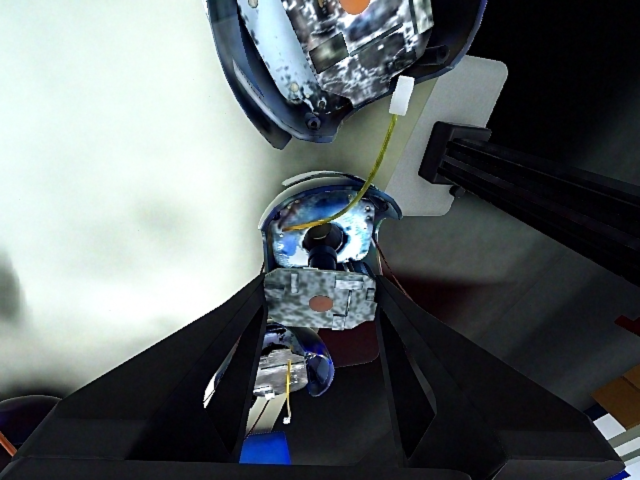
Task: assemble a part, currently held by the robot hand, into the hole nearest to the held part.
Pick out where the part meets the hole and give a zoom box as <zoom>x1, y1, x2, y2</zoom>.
<zoom>260, 180, 390, 310</zoom>
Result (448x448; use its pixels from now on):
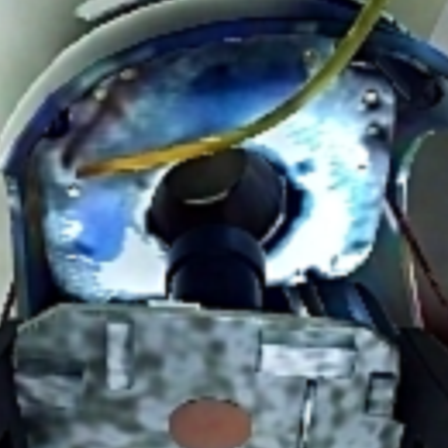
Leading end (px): (216, 261)
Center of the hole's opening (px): (219, 207)
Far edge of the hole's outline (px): (236, 259)
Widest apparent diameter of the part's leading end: 100 px
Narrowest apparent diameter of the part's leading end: 76 px
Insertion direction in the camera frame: [-0.19, -0.55, 0.82]
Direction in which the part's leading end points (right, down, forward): [0.04, -0.59, 0.80]
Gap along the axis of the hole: 11 mm
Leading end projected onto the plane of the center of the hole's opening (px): (204, 224)

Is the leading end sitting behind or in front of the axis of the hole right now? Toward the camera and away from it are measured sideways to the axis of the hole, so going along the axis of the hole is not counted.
Behind
